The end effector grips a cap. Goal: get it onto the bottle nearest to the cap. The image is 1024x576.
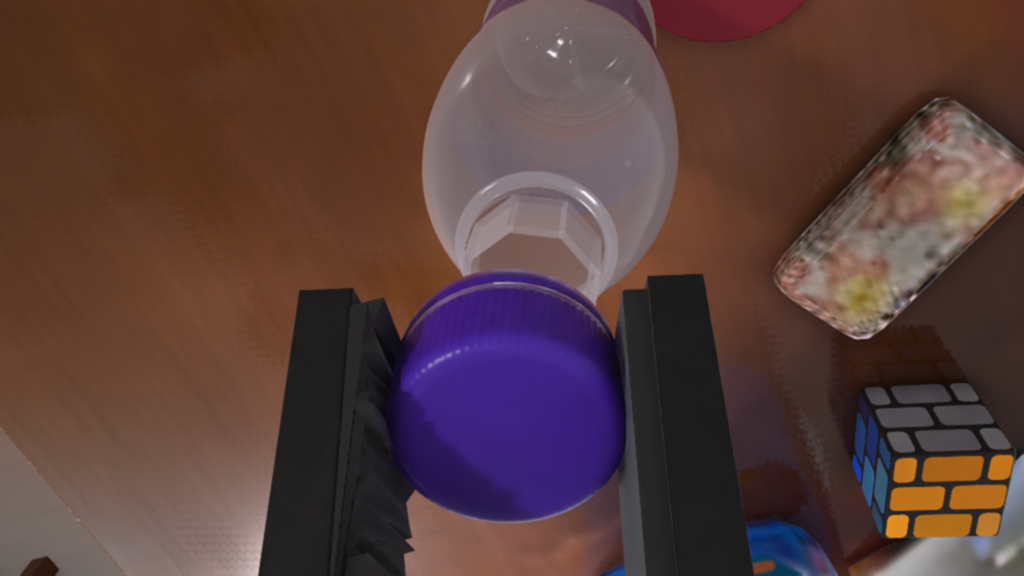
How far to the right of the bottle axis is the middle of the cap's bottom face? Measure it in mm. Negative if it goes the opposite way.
-1.4
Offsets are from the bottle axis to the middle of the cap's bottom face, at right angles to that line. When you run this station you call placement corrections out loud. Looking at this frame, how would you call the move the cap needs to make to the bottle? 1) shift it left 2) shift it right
2
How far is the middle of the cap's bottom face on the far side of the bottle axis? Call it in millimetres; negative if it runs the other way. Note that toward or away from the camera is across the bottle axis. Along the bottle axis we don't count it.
-3.7
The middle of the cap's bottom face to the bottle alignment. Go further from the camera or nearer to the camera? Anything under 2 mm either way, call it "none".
further
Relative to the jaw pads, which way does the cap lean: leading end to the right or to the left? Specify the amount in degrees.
1 deg left
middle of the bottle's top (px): (529, 288)
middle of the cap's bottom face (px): (508, 362)
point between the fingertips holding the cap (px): (506, 334)
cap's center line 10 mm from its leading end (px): (507, 407)
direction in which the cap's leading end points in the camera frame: [0.00, -0.50, 0.87]
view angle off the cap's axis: 35 deg
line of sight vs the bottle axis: 30 deg
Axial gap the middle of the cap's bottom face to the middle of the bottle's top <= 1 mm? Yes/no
no
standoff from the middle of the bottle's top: 27.6 mm
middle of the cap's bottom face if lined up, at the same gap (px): (514, 384)
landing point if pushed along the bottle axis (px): (524, 269)
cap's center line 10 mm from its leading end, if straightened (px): (500, 406)
